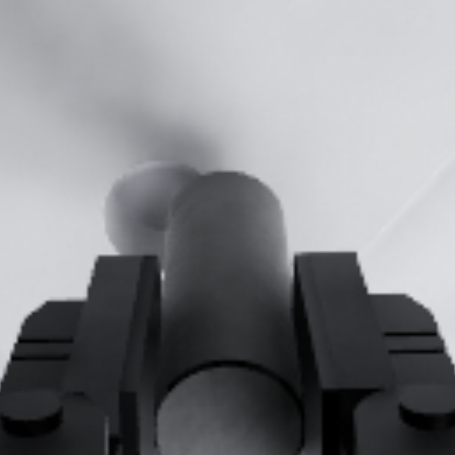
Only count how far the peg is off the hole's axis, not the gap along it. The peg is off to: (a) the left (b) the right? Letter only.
b
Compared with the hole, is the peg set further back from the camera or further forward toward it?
Further forward
